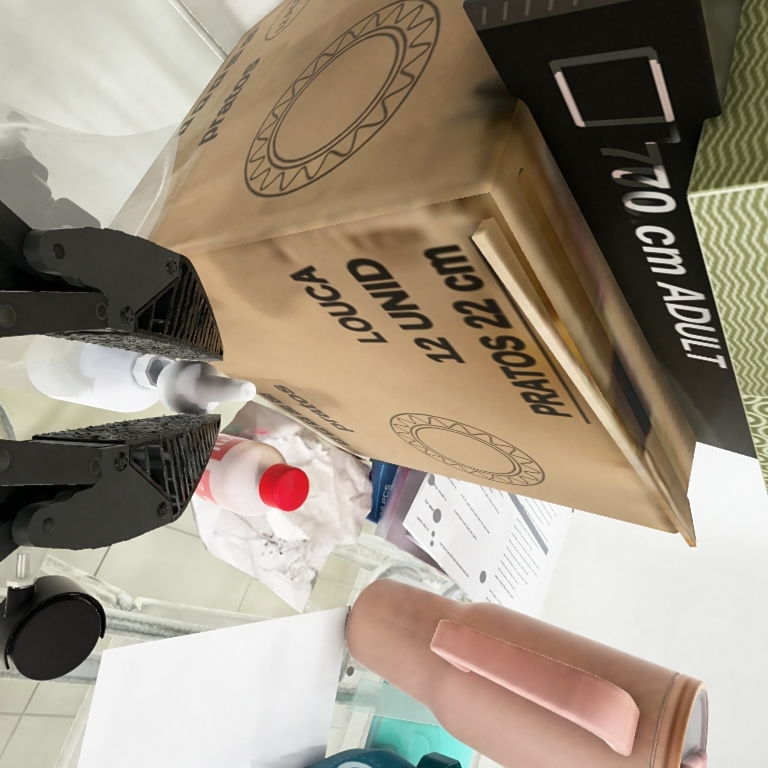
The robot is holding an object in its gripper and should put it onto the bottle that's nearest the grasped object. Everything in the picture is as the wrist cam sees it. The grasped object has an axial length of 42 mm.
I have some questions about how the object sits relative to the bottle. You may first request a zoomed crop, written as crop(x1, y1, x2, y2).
crop(90, 280, 270, 460)
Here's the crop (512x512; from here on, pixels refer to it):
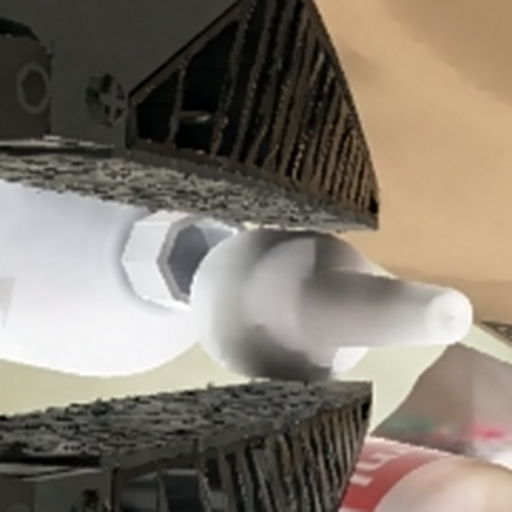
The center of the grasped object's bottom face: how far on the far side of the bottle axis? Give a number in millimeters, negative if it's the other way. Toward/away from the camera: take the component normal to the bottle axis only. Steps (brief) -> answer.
Leading end at (259, 303), bottle at (208, 260)
Gap along the axis ≈ 22.0 mm
Pushed straight on, it lands at (181, 294)
Its miss has a component of 23.4 px toward the camera
Scale that way ≈ 7.05 px/mm
Offset = 23.4 / 7.05 = 3.3 mm
Answer: -3.3
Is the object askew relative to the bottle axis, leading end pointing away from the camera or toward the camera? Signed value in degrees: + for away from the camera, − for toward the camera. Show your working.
Leading end at (259, 303)
30 mm back along its center line: (391, 312)
If it were straight, that would be at (385, 317)
The difference has a component of 5.2 px away from the camera
At about 7.65 px/mm, that's 5.2 / 7.65 = 0.7 mm
Its back end leans asin(0.7 / 30) = 1° that way, so its leading end points toward the camera
Answer: -1
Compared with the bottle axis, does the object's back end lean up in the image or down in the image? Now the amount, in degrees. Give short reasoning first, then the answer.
Leading end at (259, 303)
30 mm back along its center line: (391, 312)
If it were straight, that would be at (385, 317)
The difference has a component of 5.3 px up in the image
At about 8.63 px/mm, that's 5.3 / 8.63 = 0.6 mm
Its back end leans asin(0.6 / 30) = 1° that way, so its leading end points down in the image
Answer: Up, 1 degree
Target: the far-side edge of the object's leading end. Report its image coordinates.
(327, 308)
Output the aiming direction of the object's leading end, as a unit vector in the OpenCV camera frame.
[-0.76, -0.03, 0.65]
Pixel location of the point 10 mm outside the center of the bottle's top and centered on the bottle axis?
(243, 263)
